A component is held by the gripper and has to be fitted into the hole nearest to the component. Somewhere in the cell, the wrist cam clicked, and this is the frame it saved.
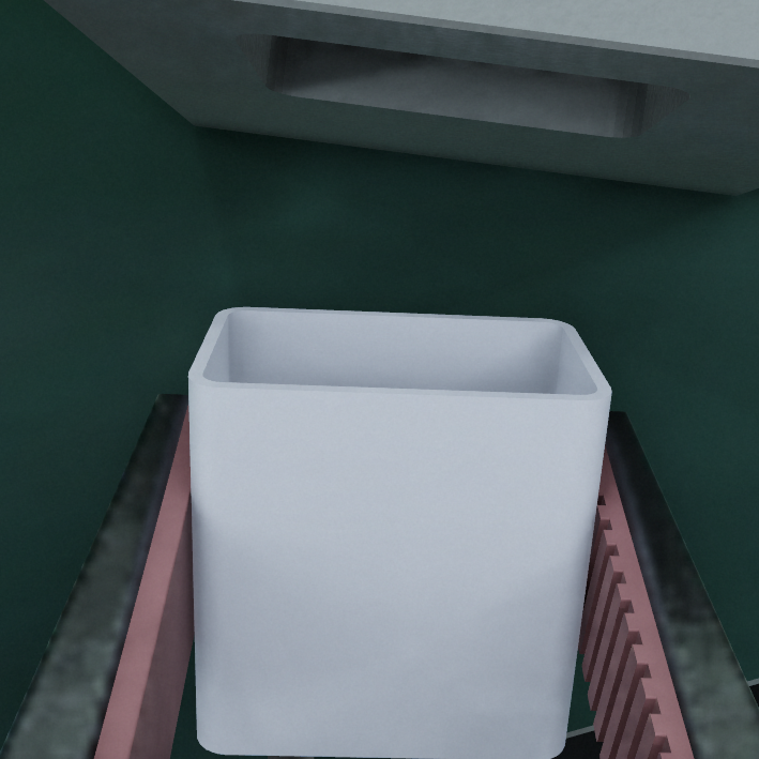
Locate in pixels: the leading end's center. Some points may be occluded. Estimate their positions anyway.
(399, 348)
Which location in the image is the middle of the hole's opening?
(457, 92)
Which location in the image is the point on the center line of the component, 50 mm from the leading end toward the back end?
(381, 683)
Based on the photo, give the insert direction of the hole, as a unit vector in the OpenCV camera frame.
[0.13, -0.99, -0.04]
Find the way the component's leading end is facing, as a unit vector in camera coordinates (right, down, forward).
[0.05, -0.94, -0.34]
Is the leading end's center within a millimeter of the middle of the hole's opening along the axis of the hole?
No
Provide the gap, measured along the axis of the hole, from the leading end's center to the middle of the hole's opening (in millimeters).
32.1 mm
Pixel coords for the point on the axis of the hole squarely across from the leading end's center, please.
(422, 351)
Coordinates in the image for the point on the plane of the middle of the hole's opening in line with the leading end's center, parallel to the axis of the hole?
(433, 88)
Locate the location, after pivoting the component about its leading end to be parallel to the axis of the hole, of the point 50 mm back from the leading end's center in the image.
(347, 743)
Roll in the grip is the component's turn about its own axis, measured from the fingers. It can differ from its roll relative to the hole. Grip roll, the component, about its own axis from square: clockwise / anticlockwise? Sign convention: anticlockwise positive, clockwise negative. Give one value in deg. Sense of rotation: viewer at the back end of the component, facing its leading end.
-0.1
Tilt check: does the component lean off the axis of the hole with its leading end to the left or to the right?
Left
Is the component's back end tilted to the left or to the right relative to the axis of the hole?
Right
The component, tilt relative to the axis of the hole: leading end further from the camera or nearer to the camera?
Nearer
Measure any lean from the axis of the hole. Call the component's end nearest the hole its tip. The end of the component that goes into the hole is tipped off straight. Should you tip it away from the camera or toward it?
away
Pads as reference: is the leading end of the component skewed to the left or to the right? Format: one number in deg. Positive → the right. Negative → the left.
-0.2
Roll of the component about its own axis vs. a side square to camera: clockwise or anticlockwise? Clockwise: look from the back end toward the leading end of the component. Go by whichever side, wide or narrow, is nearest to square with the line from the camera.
Clockwise
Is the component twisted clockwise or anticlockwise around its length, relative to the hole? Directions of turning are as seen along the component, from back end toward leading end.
Clockwise
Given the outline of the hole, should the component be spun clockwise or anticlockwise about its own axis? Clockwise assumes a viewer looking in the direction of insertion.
Anticlockwise
